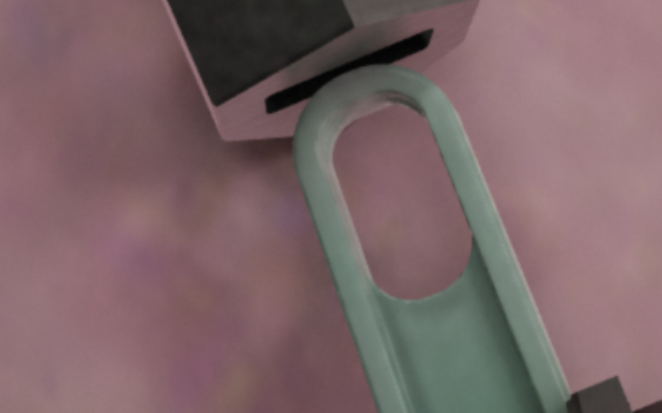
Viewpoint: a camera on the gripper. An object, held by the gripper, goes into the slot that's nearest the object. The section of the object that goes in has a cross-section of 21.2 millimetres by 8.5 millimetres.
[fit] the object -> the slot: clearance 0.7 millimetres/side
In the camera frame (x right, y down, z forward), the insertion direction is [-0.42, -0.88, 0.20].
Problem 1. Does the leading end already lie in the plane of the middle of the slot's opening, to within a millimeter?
Yes
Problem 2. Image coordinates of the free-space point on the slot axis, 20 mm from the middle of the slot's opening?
(415, 216)
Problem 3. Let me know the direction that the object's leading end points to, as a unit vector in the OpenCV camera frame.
[-0.36, -0.89, 0.28]
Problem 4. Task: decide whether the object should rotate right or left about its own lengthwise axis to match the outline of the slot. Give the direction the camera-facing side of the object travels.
Right
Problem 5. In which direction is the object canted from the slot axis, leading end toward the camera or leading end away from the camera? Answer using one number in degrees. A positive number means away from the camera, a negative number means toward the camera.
4
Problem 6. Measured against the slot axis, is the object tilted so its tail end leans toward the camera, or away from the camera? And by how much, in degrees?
4° toward
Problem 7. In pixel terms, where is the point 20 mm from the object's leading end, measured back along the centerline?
(409, 224)
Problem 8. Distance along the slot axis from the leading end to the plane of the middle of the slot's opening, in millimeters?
0.8 mm
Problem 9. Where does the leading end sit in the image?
(353, 77)
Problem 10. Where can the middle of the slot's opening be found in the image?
(349, 71)
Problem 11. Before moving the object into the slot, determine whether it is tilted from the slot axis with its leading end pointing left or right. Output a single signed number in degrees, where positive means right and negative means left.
4
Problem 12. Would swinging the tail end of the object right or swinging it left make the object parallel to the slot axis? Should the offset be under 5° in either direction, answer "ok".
ok
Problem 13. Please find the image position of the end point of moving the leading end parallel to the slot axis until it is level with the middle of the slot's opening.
(351, 72)
